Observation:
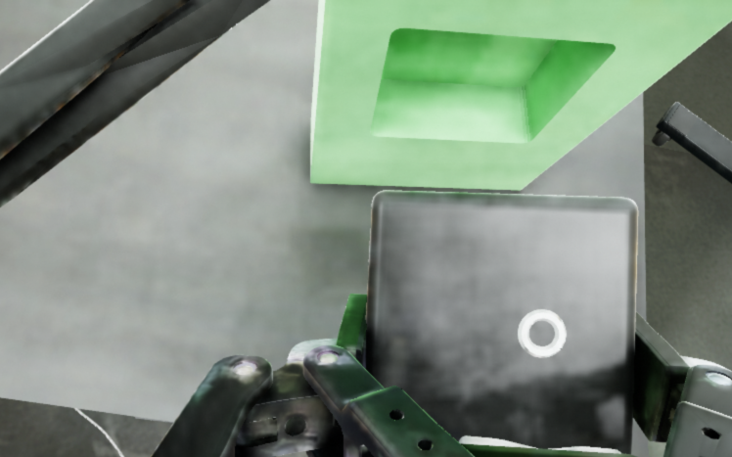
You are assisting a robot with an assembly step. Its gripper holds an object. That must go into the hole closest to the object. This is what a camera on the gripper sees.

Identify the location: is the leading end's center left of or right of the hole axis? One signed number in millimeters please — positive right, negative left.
1
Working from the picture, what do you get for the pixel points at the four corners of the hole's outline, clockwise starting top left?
(394, 27), (628, 45), (527, 143), (362, 135)
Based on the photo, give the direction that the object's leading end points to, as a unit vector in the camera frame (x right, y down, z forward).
[0.04, -1.00, 0.05]
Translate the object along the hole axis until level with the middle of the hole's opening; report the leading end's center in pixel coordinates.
(477, 88)
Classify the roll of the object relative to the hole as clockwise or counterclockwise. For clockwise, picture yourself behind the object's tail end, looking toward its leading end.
Counterclockwise
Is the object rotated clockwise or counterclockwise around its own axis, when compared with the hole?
Counterclockwise
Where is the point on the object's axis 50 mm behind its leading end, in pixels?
(483, 351)
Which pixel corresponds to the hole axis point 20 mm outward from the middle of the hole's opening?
(478, 145)
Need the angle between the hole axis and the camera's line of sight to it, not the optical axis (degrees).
60°
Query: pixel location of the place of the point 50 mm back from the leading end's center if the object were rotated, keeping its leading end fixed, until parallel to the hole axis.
(499, 354)
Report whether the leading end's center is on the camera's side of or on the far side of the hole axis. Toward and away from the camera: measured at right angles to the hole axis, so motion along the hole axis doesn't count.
Camera's side
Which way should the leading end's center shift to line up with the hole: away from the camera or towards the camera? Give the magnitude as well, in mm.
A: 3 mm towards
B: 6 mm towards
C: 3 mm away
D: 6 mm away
D
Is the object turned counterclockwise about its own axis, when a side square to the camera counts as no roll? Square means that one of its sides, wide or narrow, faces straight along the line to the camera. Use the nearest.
No
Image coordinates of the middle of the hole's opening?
(474, 97)
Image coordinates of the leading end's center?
(487, 206)
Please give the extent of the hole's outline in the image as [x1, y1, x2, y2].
[362, 27, 628, 143]
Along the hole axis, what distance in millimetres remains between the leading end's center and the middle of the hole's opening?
46 mm
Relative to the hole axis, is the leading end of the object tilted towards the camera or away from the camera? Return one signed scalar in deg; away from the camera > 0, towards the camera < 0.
-11
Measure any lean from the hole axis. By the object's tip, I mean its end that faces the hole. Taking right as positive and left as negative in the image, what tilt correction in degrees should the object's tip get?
-6°
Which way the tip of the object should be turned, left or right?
It should be turned to the left.
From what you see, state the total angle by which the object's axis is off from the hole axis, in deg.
13°
